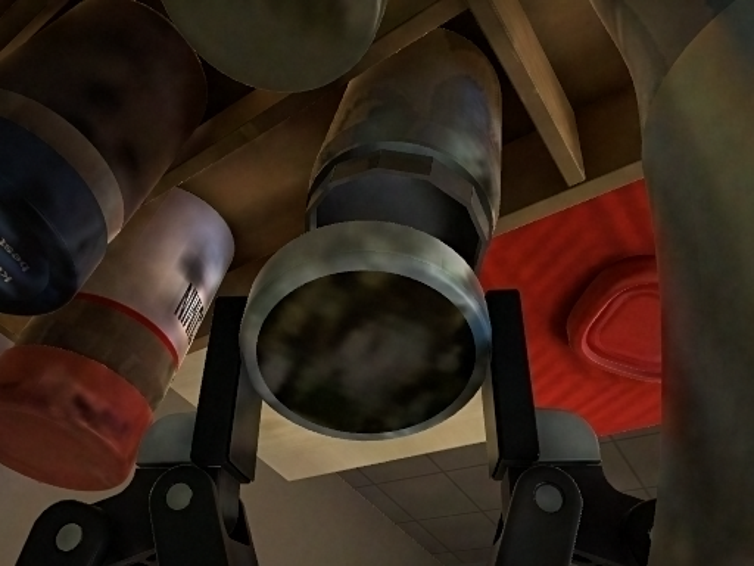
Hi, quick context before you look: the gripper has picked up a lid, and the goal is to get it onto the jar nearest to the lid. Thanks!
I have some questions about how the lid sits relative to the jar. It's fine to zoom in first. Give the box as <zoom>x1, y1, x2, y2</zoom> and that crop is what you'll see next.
<zoom>170, 10, 600, 440</zoom>
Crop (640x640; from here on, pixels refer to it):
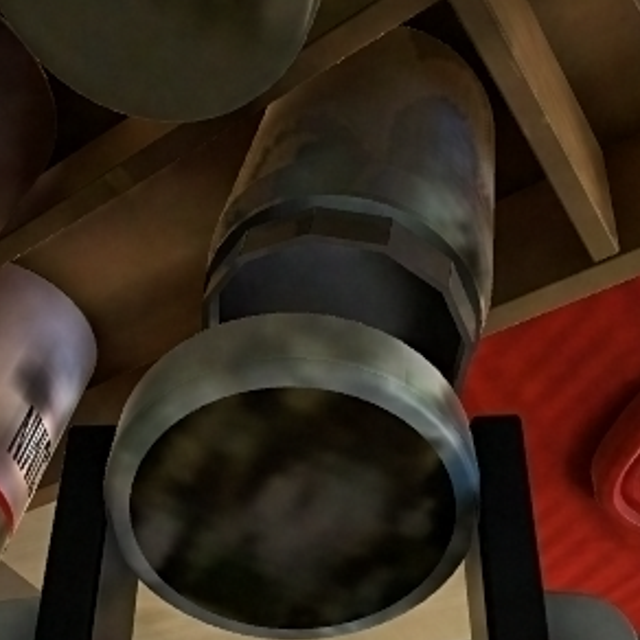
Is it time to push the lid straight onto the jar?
Not yet. Tilt the lid's rear end 8° to the left and 9° away from the viewer, pivoting on its leading end. Move the lid 2 mm to the right and 1 mm away from the viewer. Then slide it straight on.
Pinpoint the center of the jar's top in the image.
(333, 351)
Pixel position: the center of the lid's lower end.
(295, 466)
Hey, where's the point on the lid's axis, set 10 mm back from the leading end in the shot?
(294, 511)
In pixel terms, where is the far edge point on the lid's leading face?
(273, 587)
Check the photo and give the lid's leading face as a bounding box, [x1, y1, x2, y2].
[116, 311, 472, 587]
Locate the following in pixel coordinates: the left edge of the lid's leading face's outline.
(113, 443)
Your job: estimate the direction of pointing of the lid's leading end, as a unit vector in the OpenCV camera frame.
[0.00, -0.60, 0.80]
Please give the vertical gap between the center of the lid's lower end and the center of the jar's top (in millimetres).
29
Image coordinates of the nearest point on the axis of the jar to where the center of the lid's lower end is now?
(308, 475)
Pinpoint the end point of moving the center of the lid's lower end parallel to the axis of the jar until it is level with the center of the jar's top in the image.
(322, 342)
